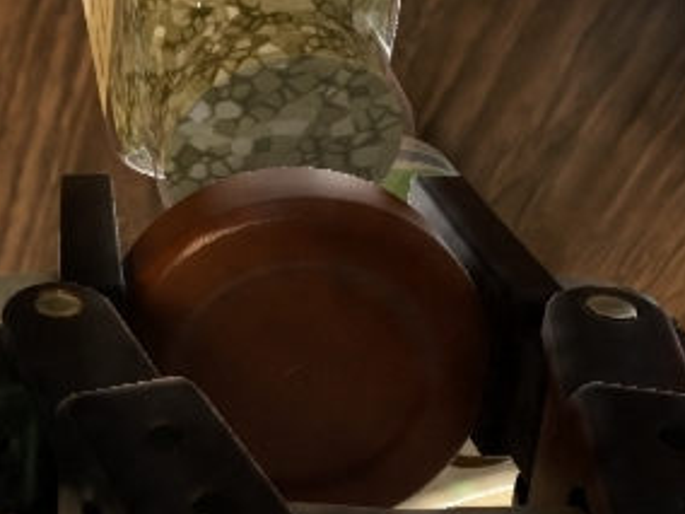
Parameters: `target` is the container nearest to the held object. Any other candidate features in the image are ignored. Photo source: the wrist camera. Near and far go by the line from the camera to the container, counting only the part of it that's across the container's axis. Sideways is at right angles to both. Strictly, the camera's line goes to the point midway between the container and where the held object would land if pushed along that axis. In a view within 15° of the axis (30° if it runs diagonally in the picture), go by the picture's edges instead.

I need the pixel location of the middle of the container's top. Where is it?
[284, 159]

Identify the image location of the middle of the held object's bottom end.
[281, 333]

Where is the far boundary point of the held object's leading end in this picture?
[335, 478]

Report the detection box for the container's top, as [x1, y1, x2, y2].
[156, 53, 415, 252]

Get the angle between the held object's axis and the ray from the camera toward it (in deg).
28.9°

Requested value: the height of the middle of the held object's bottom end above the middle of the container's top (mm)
29 mm

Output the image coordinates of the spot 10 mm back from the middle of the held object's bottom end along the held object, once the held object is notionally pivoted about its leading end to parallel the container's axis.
[301, 397]

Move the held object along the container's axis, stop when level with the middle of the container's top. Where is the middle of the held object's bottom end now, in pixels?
[234, 184]

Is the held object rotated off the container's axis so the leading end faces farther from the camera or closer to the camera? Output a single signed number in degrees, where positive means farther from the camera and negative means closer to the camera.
21.5

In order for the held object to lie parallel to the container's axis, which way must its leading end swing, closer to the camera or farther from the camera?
closer

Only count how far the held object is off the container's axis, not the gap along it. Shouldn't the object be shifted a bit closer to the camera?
Yes

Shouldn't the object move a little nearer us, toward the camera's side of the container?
Yes
